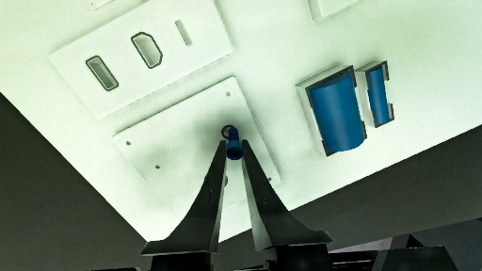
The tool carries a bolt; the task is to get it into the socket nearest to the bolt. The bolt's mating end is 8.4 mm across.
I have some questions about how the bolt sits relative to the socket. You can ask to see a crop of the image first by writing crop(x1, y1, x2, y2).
crop(180, 70, 280, 170)
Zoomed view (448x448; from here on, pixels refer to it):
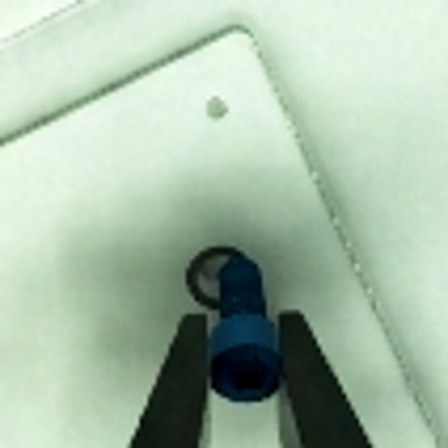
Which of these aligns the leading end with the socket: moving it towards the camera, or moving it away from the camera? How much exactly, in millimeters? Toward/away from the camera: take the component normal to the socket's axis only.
away, 0.7 mm
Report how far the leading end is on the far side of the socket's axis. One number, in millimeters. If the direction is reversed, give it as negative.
-0.7
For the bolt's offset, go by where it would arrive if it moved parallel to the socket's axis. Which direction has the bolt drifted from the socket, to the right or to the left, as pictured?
It has drifted to the right.
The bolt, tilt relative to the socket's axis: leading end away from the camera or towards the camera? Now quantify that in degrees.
towards, 13°
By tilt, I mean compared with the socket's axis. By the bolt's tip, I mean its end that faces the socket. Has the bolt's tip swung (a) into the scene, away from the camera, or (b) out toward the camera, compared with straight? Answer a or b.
b
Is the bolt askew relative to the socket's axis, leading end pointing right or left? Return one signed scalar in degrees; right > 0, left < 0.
5
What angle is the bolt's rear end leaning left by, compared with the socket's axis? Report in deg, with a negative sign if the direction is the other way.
5
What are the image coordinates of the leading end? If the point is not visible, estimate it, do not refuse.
(239, 275)
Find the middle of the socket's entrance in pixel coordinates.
(220, 278)
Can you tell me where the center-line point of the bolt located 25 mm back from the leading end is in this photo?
(244, 358)
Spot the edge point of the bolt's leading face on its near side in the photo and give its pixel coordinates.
(235, 256)
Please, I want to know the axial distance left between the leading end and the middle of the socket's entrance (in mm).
2.0 mm
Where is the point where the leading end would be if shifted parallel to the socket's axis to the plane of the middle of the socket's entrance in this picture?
(238, 271)
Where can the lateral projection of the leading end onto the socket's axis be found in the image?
(221, 282)
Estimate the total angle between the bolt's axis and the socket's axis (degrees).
14°
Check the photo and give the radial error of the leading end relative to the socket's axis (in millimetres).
3.6 mm
